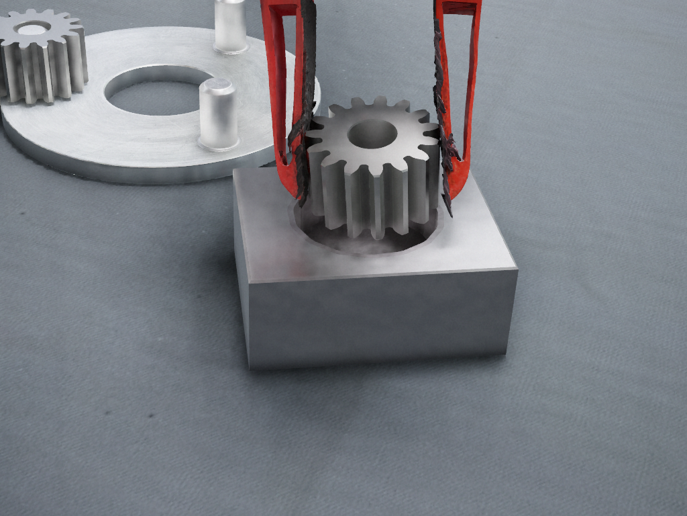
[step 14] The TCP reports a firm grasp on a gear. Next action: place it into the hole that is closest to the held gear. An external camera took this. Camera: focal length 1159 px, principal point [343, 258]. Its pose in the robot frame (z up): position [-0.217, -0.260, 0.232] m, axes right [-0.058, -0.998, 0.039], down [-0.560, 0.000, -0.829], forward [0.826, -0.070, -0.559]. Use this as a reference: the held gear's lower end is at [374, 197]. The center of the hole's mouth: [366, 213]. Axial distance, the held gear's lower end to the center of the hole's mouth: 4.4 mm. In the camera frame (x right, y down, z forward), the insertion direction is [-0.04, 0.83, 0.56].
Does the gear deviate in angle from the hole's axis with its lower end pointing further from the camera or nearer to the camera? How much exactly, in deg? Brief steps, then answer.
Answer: If it were straight, the gear would be seen about 59° from end-on
It's seen about 51° from end-on
Its upper end leans 59 - 51 = 8° nearer to the camera, so its lower end points further from the camera
So: 8° further
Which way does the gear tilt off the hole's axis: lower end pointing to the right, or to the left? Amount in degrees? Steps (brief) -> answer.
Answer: Lower end at [374, 197]
20 mm back along its center line: [372, 147]
If it were straight, that would be at [377, 142]
The difference has a component of 4.9 px to the left
At about 3.18 px/mm, that's 4.9 / 3.18 = 1.5 mm
Its upper end leans asin(1.5 / 20) = 4° that way, so its lower end points to the right
So: 4° right
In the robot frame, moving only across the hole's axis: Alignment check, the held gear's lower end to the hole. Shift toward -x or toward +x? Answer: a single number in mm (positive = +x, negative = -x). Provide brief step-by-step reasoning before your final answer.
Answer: Move to the right ≈ -2.4 mm, along [-0.11, -0.99, 0.00]
Move further from the camera ≈ -3.3 mm, along [0.99, -0.11, 0.00]
x: -2.4 × -0.11 + -3.3 × 0.99 = -3.0 mm
So: -3.0
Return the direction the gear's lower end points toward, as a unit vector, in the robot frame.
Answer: [0.14, -0.09, -0.99]
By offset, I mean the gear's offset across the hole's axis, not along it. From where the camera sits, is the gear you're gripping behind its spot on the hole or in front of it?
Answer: Behind
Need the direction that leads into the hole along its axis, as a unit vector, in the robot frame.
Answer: [0.00, 0.00, -1.00]
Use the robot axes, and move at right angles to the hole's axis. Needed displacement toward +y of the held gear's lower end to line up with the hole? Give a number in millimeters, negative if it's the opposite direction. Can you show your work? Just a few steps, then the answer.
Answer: Move to the right ≈ -2.4 mm, along [-0.11, -0.99, 0.00]
Move further from the camera ≈ -3.3 mm, along [0.99, -0.11, 0.00]
y: -2.4 × -0.99 + -3.3 × -0.11 = 2.7 mm
So: 2.7
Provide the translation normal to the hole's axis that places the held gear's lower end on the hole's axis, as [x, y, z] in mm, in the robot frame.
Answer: [-3.0, 2.7, 0.0]
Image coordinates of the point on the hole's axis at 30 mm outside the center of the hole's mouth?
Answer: [370, 131]
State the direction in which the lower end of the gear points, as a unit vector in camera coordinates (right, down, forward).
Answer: [0.05, 0.74, 0.67]
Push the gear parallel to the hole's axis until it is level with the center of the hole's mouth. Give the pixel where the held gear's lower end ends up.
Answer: [373, 209]
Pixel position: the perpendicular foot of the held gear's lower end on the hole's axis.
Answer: [366, 202]
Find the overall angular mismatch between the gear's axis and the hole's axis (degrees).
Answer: 9
